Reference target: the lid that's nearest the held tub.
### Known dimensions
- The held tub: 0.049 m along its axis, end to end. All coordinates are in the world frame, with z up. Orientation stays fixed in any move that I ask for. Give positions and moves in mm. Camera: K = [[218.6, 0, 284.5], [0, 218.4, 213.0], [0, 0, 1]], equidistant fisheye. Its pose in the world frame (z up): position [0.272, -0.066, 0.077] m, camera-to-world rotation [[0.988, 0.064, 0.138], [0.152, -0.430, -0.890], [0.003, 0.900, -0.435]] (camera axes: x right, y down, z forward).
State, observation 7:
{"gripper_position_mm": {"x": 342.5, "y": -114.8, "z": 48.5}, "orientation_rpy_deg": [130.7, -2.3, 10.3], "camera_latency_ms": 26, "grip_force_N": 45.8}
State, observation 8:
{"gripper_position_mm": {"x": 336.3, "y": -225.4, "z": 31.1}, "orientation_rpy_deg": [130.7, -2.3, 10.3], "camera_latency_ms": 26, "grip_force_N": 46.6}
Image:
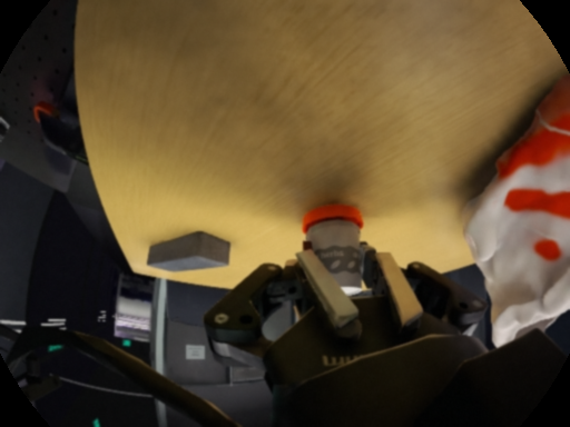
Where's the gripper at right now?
{"x": 336.3, "y": -225.4, "z": 31.1}
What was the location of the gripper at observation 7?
{"x": 342.5, "y": -114.8, "z": 48.5}
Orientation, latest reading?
[130.7, -2.3, 10.3]
